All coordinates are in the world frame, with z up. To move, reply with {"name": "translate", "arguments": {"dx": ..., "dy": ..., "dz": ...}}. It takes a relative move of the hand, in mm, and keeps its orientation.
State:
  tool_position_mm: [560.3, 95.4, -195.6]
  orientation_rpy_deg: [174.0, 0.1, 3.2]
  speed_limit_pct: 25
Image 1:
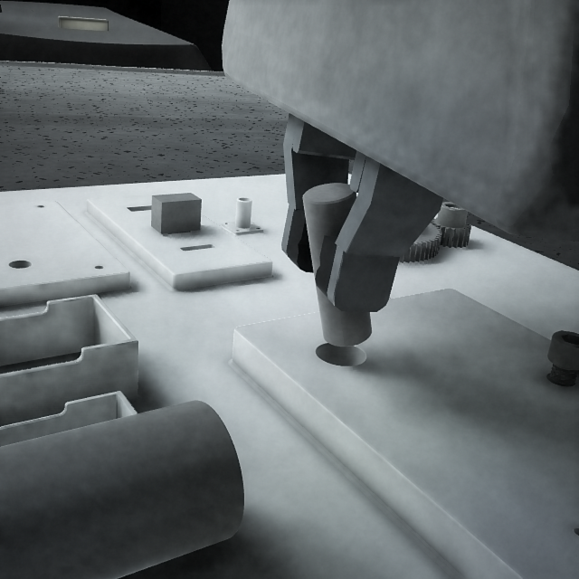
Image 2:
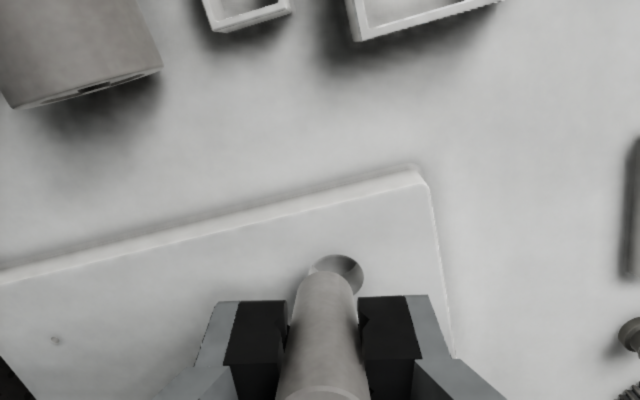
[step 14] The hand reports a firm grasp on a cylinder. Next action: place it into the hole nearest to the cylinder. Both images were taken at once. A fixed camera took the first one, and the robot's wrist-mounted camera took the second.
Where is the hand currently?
[560.3, 95.4, -195.6]
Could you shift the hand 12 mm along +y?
{"name": "translate", "arguments": {"dx": 0.0, "dy": 12.0, "dz": 0.0}}
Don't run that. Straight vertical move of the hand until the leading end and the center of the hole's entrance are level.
{"name": "translate", "arguments": {"dx": 0.0, "dy": 0.0, "dz": -8.9}}
